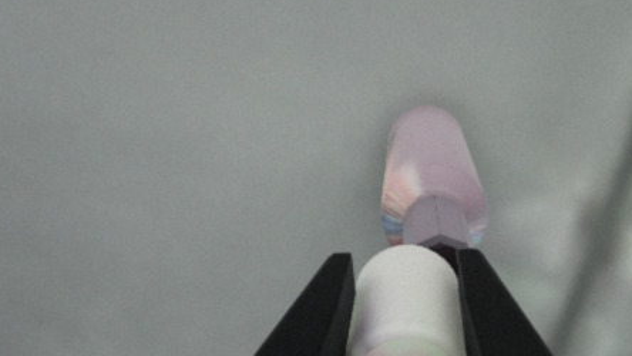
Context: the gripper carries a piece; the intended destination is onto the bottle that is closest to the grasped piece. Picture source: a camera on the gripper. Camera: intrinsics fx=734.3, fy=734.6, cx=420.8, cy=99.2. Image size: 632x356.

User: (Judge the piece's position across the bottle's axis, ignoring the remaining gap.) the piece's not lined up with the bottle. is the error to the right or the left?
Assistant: to the left
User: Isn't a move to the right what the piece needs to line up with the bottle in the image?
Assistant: Yes
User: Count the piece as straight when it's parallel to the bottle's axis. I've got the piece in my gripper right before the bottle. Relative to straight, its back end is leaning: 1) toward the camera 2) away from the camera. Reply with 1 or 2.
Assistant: 2
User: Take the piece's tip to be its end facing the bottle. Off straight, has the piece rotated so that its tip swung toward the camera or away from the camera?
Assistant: Toward the camera
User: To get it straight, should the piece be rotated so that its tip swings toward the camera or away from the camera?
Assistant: Away from the camera
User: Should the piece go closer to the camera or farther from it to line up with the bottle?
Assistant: Closer
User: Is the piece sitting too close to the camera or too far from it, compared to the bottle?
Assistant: Too far
